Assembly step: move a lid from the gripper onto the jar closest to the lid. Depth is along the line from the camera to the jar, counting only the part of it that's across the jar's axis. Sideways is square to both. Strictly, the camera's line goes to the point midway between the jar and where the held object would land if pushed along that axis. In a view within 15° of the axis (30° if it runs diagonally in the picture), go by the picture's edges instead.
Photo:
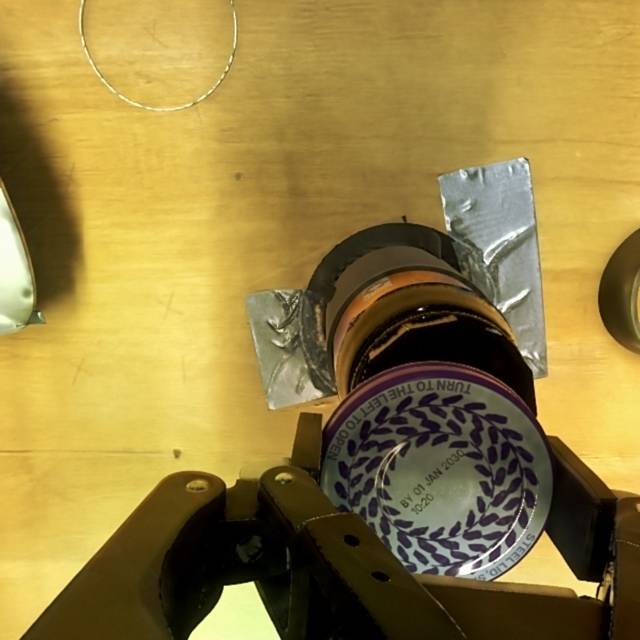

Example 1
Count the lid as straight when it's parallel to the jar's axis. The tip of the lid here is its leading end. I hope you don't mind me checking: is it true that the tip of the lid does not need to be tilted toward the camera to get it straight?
No
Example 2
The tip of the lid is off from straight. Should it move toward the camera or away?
toward
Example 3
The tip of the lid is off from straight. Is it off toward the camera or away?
away
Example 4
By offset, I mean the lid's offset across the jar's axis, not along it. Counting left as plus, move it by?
-12.2 mm
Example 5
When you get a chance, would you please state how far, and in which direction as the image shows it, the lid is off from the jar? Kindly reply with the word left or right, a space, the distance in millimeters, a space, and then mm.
left 12.2 mm
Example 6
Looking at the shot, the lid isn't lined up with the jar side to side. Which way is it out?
Left
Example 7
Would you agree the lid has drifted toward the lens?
No
